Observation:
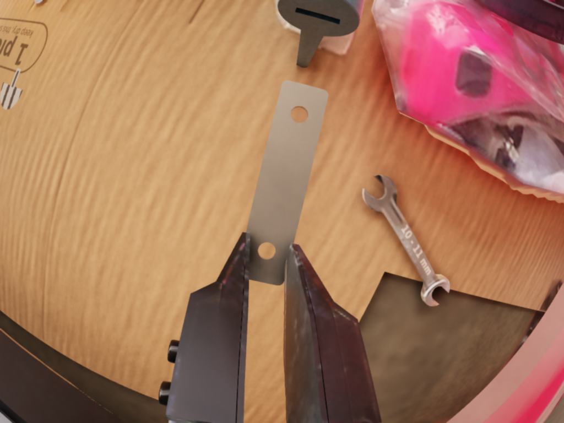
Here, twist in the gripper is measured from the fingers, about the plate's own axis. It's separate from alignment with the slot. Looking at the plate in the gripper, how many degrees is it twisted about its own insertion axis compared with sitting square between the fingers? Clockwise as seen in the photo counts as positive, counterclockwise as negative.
-6°
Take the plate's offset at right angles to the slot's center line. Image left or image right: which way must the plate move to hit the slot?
Image left
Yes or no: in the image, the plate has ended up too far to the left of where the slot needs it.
No
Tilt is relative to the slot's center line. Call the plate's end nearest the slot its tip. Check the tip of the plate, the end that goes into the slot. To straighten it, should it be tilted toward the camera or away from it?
Toward the camera
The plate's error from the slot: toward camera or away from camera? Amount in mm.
Toward camera, 5.2 mm.
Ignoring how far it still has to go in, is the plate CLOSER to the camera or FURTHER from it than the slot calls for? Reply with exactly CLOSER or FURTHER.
CLOSER
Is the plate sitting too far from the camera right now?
No
